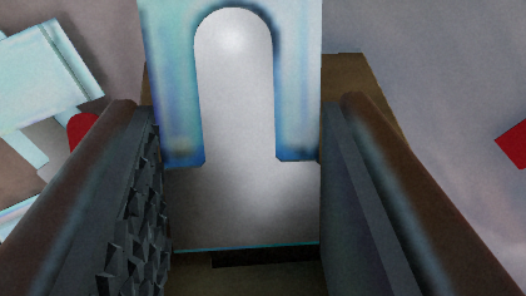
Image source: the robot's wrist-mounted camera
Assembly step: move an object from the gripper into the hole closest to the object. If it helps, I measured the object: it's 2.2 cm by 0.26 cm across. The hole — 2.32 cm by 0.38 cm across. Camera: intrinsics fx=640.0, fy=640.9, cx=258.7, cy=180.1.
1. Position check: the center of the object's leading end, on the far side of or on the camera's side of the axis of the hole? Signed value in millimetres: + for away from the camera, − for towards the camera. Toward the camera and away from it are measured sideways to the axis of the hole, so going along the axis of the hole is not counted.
-1
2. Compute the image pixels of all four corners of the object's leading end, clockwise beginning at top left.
(175, 245), (316, 236), (319, 247), (174, 256)
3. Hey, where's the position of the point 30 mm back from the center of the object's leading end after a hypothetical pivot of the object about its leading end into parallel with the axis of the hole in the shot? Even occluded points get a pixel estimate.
(237, 69)
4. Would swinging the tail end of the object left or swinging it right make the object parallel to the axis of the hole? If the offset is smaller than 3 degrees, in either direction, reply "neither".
neither
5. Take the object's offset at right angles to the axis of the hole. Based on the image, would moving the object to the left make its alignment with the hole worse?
Yes
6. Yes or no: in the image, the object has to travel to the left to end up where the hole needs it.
No
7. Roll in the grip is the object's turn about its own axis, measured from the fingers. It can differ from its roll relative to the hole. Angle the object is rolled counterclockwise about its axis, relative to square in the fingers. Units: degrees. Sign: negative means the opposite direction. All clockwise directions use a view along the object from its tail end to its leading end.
1
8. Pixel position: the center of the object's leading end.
(246, 246)
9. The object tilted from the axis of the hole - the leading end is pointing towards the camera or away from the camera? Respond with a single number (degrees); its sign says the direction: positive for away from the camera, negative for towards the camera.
-1
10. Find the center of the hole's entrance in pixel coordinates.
(284, 254)
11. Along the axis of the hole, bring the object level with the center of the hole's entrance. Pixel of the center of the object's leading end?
(247, 259)
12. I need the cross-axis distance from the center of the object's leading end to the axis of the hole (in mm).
6 mm
